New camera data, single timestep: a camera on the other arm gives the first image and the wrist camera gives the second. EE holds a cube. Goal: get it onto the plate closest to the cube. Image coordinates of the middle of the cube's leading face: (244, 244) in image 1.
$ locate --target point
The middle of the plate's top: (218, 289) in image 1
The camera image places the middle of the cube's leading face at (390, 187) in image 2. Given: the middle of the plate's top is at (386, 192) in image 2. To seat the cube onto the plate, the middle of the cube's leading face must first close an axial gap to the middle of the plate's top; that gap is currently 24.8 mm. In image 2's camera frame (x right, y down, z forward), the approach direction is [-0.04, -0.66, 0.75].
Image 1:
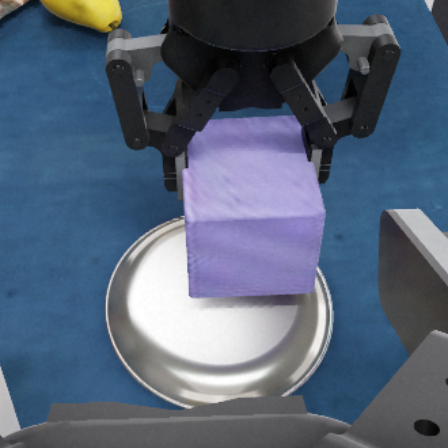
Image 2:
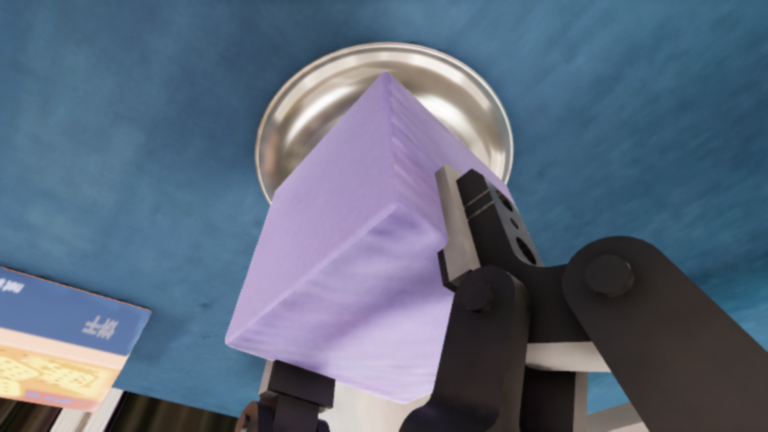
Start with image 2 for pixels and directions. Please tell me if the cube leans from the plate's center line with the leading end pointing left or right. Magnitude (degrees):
right, 1°

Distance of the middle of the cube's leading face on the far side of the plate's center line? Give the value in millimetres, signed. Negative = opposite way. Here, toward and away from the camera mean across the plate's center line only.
-22

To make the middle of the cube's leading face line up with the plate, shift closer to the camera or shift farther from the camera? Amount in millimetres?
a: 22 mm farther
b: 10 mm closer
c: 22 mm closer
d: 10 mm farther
a

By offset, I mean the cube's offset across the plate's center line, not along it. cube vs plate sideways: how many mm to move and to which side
2 mm, left

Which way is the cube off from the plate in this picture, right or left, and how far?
Right, 2 mm
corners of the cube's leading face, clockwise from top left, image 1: (183, 200), (293, 195), (314, 294), (189, 299)
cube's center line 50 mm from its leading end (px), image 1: (247, 189)
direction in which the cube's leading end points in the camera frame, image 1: [0.05, 0.74, 0.67]
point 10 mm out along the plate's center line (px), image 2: (387, 204)
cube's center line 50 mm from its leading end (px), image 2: (397, 280)
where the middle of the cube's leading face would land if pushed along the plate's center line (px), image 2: (388, 156)
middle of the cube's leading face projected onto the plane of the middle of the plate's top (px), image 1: (242, 268)

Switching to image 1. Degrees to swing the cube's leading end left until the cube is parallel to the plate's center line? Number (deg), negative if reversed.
+1
